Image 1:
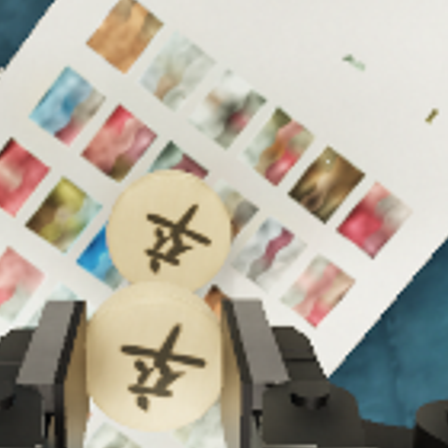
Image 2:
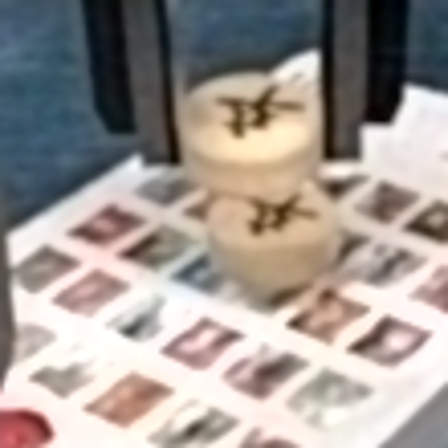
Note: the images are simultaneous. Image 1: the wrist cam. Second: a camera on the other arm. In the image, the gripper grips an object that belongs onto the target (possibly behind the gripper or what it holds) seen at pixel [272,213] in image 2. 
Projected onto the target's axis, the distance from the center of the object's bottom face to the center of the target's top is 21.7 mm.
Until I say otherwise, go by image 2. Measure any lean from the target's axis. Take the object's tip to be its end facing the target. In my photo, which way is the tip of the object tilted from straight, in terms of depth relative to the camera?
Away from the camera
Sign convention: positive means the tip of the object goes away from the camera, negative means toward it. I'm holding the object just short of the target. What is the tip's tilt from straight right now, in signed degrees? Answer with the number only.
5
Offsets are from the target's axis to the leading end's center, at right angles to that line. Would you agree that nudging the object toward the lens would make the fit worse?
Yes
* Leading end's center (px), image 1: (154, 346)
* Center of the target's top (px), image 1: (169, 236)
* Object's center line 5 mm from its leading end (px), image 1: (154, 356)
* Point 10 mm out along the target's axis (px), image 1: (170, 244)
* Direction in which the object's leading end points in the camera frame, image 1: [-0.02, -0.25, 0.97]
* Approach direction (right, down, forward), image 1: [-0.02, -0.16, 0.99]
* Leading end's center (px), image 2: (252, 159)
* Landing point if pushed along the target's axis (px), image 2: (256, 264)
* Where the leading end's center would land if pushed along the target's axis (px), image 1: (154, 317)
